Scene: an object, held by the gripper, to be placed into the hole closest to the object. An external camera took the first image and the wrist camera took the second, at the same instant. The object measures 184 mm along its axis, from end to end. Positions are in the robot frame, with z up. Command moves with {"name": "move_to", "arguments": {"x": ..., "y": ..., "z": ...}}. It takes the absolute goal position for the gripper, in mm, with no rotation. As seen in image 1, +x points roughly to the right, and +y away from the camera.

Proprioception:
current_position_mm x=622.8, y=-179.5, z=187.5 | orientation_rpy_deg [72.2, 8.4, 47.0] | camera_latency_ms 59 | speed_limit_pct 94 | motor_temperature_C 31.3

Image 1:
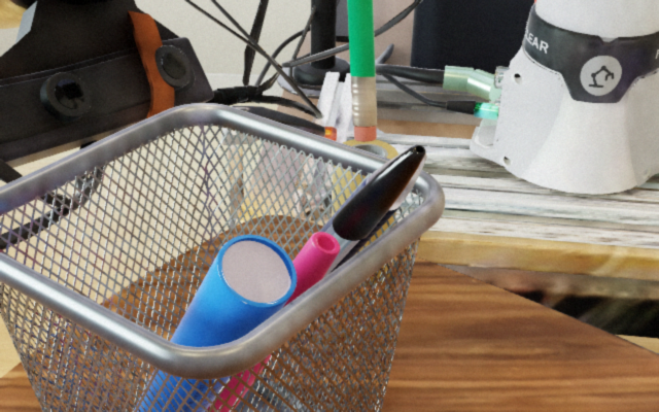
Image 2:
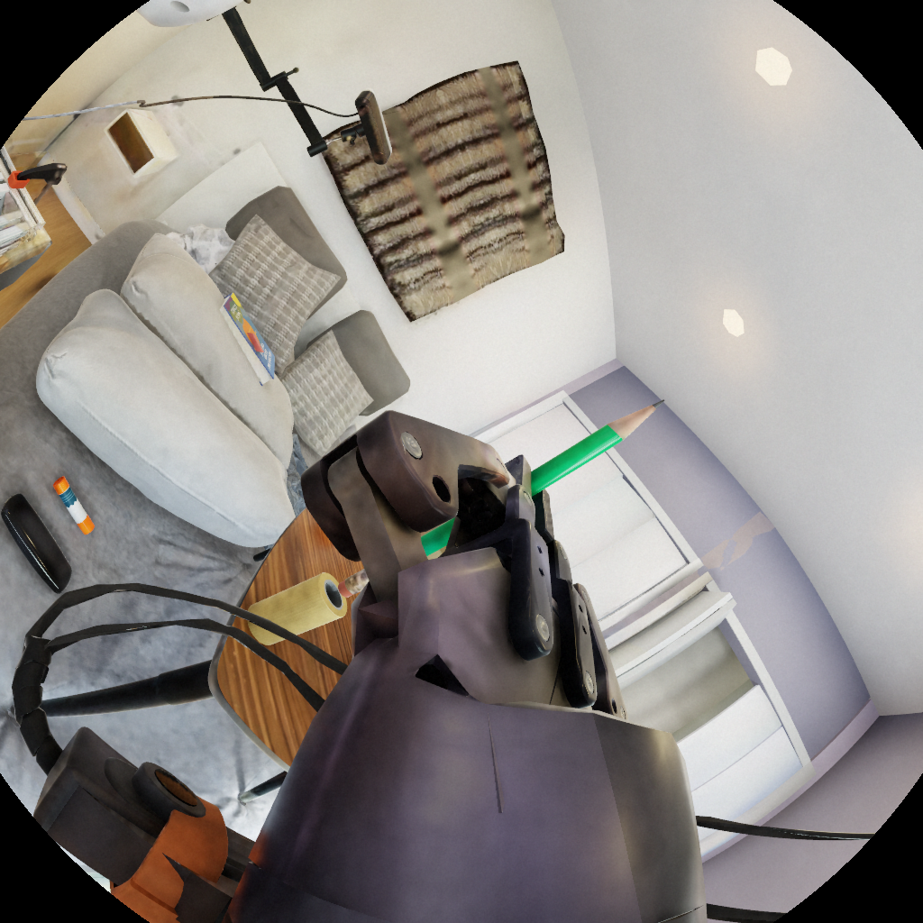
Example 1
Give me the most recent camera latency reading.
59 ms
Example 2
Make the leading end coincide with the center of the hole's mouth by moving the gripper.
{"name": "move_to", "arguments": {"x": 622.9, "y": -179.4, "z": 181.4}}
